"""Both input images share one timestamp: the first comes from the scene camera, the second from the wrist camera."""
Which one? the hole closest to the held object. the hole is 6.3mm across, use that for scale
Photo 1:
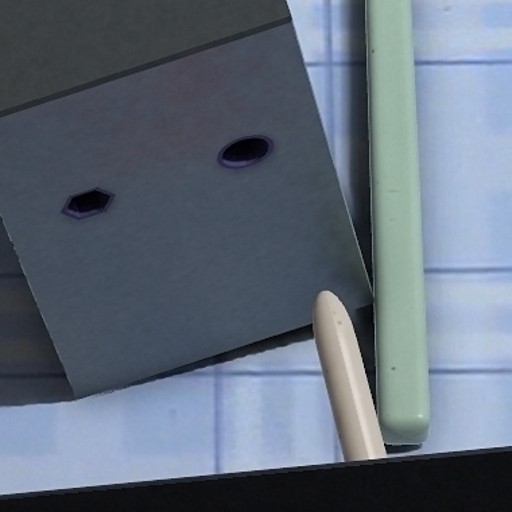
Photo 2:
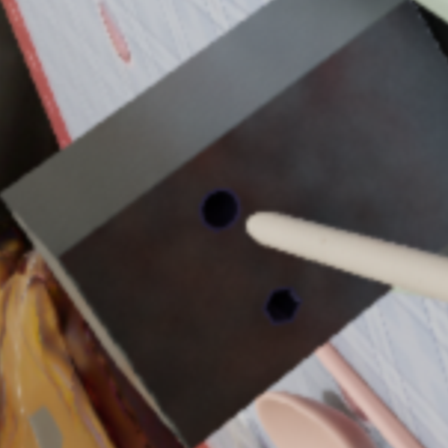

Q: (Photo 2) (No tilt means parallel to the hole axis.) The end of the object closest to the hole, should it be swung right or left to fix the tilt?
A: It should be swung right.
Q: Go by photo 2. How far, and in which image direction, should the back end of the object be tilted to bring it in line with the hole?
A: 12° to the left
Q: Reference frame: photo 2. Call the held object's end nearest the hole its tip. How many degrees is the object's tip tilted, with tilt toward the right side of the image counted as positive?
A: -12°
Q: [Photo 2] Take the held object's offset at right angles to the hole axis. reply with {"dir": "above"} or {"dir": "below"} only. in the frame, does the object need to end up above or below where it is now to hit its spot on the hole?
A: {"dir": "below"}
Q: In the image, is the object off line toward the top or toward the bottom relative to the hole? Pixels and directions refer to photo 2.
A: Toward the top
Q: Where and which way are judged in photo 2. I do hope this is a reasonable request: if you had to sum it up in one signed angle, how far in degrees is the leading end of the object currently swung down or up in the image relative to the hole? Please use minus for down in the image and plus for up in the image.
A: -3°
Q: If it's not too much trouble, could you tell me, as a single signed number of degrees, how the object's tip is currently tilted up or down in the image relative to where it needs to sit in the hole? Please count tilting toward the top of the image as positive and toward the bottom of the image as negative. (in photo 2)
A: -3°
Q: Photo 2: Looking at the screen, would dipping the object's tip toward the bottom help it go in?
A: No
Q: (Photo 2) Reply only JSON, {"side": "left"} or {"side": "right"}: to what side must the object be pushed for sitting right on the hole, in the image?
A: {"side": "right"}
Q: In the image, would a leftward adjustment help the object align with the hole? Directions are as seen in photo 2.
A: No
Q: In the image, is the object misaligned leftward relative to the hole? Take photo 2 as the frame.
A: Yes
